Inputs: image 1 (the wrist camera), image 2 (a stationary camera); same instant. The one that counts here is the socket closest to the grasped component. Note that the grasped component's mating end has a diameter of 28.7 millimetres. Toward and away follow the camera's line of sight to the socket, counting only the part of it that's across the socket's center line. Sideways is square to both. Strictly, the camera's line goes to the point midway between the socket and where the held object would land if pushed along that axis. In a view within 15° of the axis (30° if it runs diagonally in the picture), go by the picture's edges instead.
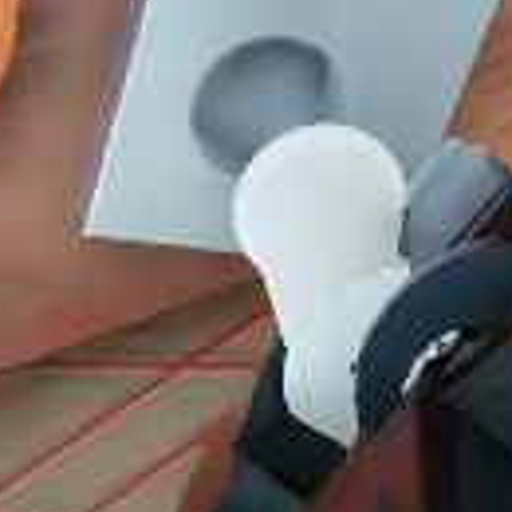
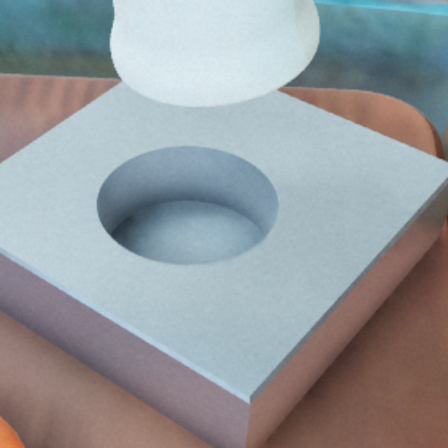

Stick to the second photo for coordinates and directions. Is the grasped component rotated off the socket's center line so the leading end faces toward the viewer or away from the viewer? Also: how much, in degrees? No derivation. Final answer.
2° away
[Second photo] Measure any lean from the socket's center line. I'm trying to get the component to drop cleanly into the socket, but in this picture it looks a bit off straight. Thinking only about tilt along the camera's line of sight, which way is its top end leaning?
Toward the camera
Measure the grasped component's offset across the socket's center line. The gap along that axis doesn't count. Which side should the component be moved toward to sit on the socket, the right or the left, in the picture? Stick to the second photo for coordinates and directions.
left
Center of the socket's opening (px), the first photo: (269, 111)
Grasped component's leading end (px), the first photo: (318, 202)
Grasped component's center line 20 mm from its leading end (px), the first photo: (346, 260)
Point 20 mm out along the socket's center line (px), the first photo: (297, 164)
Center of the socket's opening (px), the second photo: (187, 201)
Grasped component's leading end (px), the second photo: (215, 47)
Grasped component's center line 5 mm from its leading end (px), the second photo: (211, 14)
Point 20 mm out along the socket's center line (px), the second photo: (188, 94)
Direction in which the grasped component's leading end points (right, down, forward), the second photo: [0.12, 0.62, 0.78]
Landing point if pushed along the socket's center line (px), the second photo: (209, 200)
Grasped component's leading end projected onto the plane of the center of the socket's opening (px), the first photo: (277, 126)
